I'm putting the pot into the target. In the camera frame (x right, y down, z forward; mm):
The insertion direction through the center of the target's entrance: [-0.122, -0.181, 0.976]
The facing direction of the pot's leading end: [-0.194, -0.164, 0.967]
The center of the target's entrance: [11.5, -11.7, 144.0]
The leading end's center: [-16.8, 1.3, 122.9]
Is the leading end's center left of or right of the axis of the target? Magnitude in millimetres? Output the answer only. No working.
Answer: 31 mm left
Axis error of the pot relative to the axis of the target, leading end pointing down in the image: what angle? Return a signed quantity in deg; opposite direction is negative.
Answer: 1
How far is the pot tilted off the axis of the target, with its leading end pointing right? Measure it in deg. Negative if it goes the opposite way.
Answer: -4
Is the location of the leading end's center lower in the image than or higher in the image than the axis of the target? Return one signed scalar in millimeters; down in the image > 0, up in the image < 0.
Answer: 9
